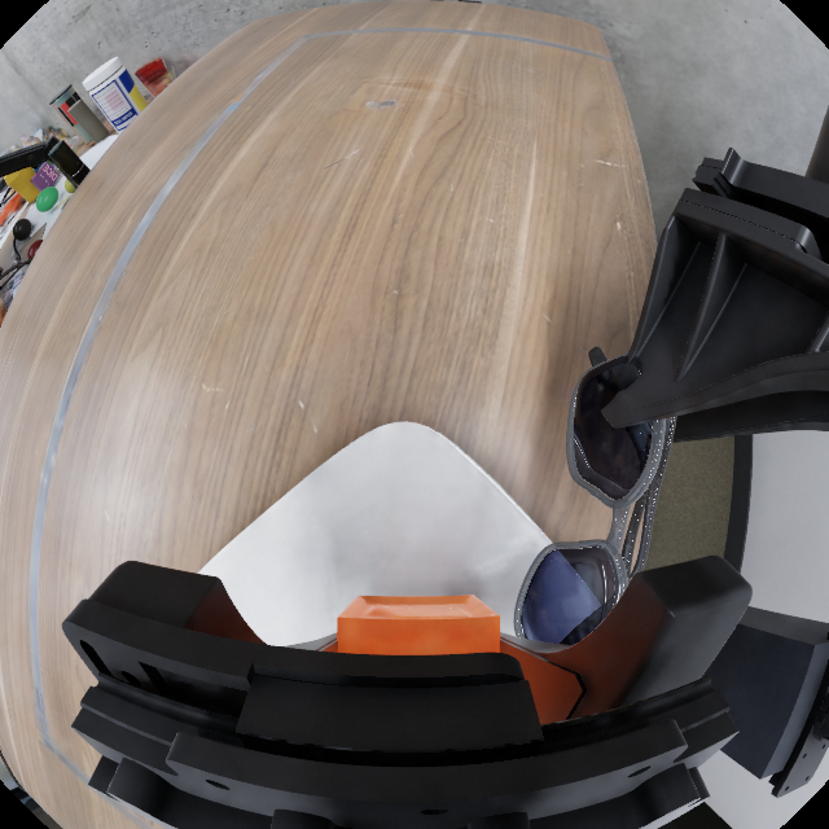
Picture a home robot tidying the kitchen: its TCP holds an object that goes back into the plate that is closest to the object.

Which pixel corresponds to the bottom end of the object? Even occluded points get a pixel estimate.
[416, 650]
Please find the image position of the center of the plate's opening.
[389, 662]
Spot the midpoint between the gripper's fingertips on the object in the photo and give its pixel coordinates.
[414, 637]
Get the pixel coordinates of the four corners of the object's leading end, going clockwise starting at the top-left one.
[357, 594], [474, 594], [472, 697], [359, 698]
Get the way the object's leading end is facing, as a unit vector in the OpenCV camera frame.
[-0.02, 0.32, 0.95]
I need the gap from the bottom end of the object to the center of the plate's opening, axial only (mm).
20.9
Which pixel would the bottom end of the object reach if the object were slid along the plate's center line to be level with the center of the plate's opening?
[418, 636]
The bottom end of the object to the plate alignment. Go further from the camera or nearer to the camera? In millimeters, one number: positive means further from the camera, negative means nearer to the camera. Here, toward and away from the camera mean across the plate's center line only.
19.1
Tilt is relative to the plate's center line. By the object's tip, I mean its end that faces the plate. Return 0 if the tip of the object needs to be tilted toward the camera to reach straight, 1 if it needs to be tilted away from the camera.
0
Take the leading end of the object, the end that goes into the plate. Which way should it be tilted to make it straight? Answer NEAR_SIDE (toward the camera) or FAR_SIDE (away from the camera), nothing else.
NEAR_SIDE
